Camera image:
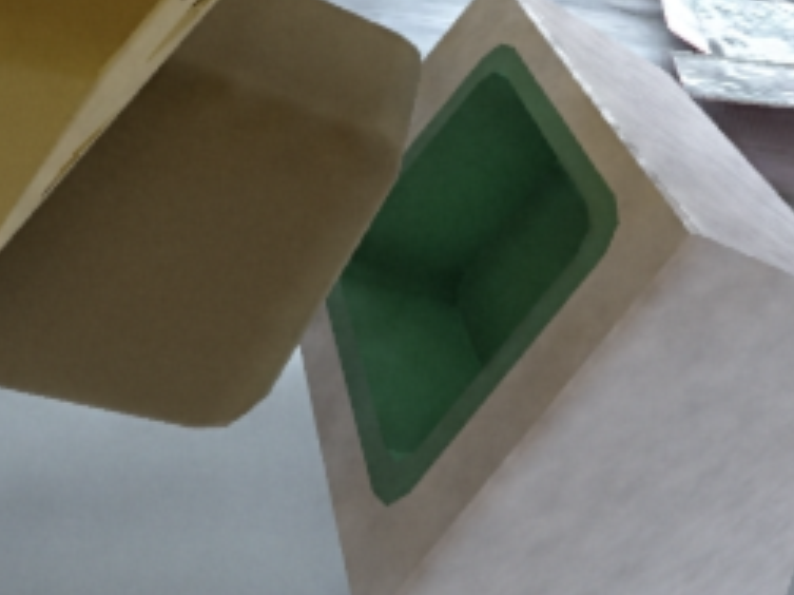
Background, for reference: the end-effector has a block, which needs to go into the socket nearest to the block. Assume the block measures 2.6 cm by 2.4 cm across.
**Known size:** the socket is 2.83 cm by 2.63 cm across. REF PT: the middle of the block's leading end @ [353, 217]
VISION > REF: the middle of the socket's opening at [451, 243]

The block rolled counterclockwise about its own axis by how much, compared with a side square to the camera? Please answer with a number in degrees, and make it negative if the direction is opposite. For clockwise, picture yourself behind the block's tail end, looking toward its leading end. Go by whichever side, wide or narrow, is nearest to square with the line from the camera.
-29
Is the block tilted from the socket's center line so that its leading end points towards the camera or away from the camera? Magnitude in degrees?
Towards, 21°
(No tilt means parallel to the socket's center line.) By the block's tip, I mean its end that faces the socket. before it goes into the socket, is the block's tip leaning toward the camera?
yes
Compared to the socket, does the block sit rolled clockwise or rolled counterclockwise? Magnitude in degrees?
0°
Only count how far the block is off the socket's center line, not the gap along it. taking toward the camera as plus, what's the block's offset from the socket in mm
+3.7 mm
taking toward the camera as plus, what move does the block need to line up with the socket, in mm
-3.7 mm
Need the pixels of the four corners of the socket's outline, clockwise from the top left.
[496, 60], [600, 225], [393, 478], [333, 258]
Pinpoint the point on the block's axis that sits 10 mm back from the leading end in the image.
[213, 170]
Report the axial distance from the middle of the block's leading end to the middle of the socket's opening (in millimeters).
11.2 mm
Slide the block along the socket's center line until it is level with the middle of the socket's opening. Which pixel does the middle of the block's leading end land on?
[471, 254]
